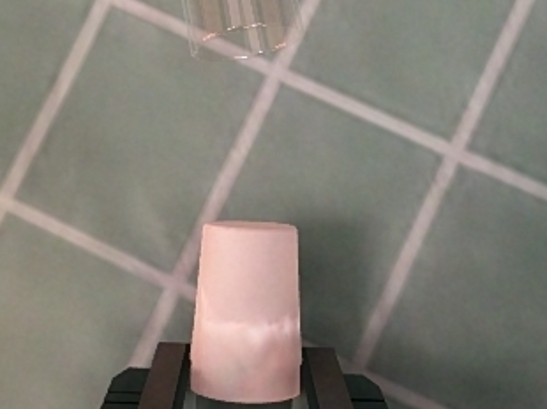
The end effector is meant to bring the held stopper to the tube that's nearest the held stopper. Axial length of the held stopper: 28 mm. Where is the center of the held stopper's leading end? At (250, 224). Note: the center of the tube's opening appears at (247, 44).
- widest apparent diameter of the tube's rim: 105 px
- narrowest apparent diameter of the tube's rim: 28 px
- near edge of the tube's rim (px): (245, 30)
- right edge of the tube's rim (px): (299, 34)
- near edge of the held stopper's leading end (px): (248, 227)
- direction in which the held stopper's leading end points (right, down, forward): [0.03, -1.00, -0.04]
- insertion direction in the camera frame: [-0.17, -0.98, 0.10]
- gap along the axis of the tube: 30.6 mm
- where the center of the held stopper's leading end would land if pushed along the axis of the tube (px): (218, 50)

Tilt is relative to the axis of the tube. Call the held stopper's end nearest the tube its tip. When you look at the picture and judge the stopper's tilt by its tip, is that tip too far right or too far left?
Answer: The tip is too far right.

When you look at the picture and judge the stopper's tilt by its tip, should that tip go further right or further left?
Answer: The tip should go further left.

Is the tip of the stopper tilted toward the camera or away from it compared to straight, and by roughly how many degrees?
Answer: Toward the camera, 7°

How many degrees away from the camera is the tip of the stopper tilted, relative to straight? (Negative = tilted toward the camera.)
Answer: -7°

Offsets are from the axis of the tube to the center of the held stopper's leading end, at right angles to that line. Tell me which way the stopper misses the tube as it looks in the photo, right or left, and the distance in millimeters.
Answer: Left, 5.0 millimeters

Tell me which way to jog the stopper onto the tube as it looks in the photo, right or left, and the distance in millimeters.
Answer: Right, 5.0 millimeters
